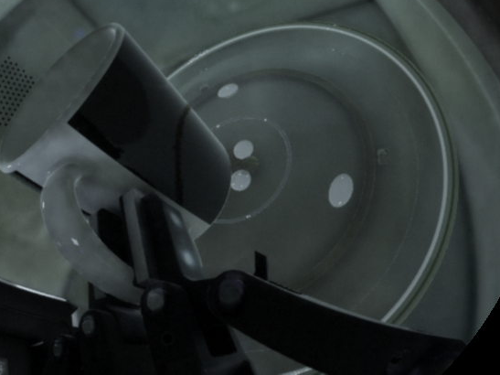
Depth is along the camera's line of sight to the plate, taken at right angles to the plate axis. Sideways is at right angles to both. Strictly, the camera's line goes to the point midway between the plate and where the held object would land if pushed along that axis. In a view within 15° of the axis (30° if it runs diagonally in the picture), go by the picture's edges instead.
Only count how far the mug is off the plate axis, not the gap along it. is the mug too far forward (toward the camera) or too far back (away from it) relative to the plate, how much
too far back, 8.9 mm
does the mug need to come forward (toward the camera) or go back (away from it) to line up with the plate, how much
forward, 8.9 mm
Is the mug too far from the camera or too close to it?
Too far from the camera, by 8.9 mm.
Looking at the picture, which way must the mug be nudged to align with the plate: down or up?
Up
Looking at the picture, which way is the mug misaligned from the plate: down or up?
Down
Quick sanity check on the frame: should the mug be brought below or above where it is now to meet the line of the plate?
Above
